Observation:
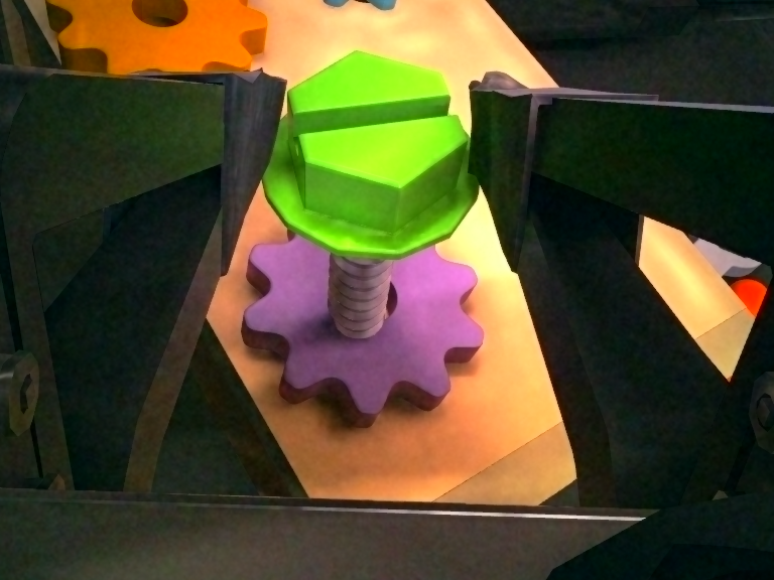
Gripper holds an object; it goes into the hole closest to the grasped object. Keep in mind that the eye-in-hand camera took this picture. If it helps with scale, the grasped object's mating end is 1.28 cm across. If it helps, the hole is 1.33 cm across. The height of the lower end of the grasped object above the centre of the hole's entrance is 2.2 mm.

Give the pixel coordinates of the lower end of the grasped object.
[358, 316]
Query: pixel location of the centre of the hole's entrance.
[367, 295]
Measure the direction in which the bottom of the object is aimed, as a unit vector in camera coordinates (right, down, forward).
[-0.09, 0.52, 0.85]
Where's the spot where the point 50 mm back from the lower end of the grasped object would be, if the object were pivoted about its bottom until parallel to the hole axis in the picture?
[420, 167]
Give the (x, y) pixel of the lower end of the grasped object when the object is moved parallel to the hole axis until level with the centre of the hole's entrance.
[356, 321]
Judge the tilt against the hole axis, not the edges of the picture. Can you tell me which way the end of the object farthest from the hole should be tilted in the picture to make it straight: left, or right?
Right
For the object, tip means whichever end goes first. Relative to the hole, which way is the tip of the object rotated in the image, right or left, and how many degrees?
Right, 8.0 degrees
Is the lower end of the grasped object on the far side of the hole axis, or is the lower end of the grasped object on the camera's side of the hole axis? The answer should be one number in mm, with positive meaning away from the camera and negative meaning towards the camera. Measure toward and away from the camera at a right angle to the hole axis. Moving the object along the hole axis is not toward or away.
-7.2
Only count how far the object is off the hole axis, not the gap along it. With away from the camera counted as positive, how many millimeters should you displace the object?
7.2 mm
